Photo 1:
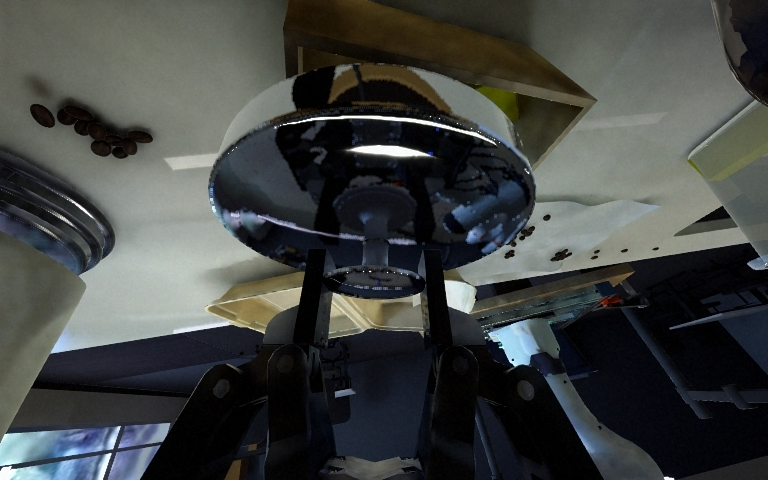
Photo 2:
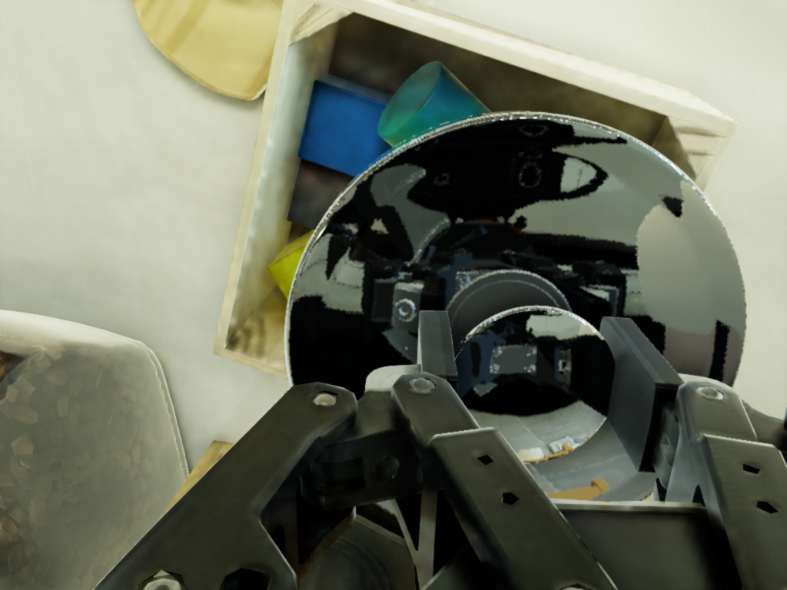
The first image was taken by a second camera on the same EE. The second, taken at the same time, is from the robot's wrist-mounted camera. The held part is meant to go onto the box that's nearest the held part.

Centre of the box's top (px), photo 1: (413, 197)
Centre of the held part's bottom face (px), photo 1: (375, 206)
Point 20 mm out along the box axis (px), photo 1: (422, 224)
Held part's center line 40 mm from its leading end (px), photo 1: (374, 289)
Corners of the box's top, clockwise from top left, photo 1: (278, 24), (599, 99), (459, 255), (296, 258)
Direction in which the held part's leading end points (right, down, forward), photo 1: [0.00, -0.90, 0.44]
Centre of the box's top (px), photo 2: (436, 256)
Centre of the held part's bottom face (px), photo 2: (504, 330)
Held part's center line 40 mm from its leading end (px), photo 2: (530, 389)
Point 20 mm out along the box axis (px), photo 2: (428, 281)
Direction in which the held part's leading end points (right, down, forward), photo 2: [0.01, -0.30, 0.95]
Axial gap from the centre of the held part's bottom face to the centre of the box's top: 16.6 mm
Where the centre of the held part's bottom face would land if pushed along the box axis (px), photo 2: (506, 306)
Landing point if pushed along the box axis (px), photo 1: (371, 182)
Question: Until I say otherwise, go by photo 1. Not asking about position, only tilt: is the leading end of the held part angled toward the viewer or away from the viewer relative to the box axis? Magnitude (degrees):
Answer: Toward, 5.8°
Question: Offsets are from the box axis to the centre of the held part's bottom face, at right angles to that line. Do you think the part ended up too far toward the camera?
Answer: Yes
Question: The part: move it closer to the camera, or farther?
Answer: Farther
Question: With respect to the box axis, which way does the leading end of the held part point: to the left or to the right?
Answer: Right
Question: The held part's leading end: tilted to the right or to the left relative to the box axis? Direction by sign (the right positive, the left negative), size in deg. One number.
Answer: +10.7
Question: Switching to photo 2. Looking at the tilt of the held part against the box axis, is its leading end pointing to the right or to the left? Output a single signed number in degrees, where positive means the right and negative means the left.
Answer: -8.7
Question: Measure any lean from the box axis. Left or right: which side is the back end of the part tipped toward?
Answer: Right
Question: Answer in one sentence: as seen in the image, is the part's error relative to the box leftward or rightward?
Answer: Its error is rightward.
